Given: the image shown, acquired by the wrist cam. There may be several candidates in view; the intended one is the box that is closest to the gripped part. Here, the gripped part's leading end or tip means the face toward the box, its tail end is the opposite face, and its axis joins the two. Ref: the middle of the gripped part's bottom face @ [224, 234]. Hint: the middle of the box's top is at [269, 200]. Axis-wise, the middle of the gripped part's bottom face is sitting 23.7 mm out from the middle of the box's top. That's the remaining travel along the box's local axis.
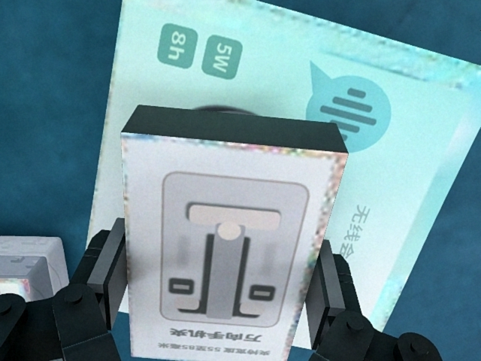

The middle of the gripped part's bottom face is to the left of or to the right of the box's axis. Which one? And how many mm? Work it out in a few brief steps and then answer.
Leading end at [224, 234], box at [269, 200]
Gap along the axis ≈ 23.7 mm
Pushed straight on, it lands at [225, 209]
Its miss has a component of 43.6 px left
Scale that way ≈ 2.12 px/mm
Offset = 43.6 / 2.12 = 20.6 mm
=> Left, 20.6 mm

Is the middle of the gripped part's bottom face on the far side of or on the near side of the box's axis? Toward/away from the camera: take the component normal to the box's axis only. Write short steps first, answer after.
Leading end at [224, 234], box at [269, 200]
Gap along the axis ≈ 23.7 mm
Pushed straight on, it lands at [225, 209]
Its miss has a component of 8.0 px to the far side
Scale that way ≈ 1.92 px/mm
Offset = 8.0 / 1.92 = 4.2 mm
=> Far side

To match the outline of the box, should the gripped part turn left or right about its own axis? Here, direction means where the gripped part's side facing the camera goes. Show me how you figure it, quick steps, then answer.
Across its leading end, its midline runs from [140, 225] to [306, 243]
Matched to the box, that would run from [141, 216] to [303, 251]
So it's rolled about 8° left
=> Right

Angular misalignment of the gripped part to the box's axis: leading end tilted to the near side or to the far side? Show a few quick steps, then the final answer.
If it were straight, the gripped part would be seen about 29° from end-on
It's seen about 39° from end-on
Its tail end leans 39 - 29 = 10° to the far side, so its leading end points to the near side
=> Near side

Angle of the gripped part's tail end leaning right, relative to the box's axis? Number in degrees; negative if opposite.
-2

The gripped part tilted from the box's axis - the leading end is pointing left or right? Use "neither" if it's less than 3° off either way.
neither

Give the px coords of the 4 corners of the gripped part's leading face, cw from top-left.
[137, 100], [336, 123], [285, 329], [142, 315]

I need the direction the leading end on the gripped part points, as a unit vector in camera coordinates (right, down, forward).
[0.03, -0.53, 0.85]
